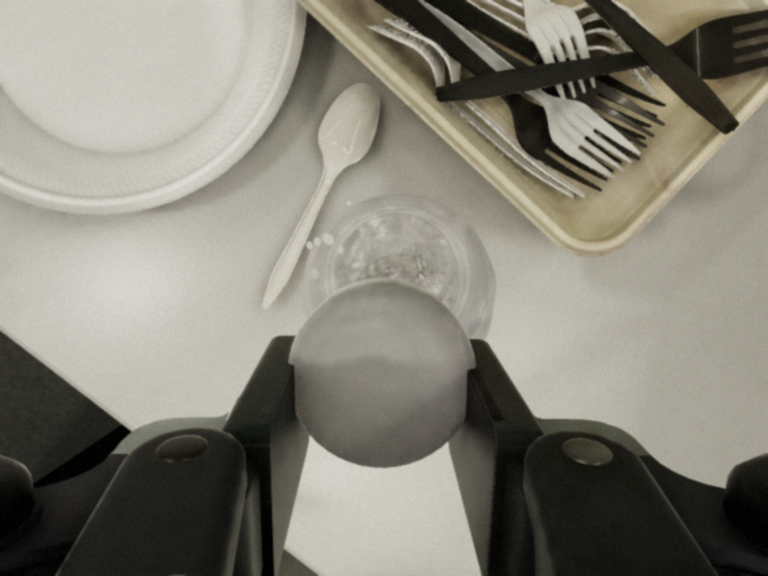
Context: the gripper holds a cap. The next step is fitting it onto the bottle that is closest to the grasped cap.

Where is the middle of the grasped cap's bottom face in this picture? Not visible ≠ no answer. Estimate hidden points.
[382, 360]

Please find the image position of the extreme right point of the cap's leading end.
[466, 360]

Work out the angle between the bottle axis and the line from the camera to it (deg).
7.5 degrees

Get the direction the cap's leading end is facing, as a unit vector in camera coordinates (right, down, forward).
[0.00, -0.09, 1.00]

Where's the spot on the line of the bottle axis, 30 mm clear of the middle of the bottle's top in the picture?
[404, 334]

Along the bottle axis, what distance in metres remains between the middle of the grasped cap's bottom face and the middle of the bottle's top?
Can't tell exactly from nearly end-on: about 0.0160 to 0.0280 m. A side view would settle it.

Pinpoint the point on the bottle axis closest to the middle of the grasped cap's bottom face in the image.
[403, 329]

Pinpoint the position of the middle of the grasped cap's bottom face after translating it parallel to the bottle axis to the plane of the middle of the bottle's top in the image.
[384, 336]

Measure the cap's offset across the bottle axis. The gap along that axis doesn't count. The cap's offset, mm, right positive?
-3.8 mm

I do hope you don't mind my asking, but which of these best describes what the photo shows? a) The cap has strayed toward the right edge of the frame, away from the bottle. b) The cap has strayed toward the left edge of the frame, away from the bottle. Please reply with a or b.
b

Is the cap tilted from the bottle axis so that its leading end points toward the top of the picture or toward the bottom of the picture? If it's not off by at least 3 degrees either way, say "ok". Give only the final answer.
ok

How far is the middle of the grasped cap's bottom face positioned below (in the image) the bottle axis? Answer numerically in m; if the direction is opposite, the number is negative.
0.0056
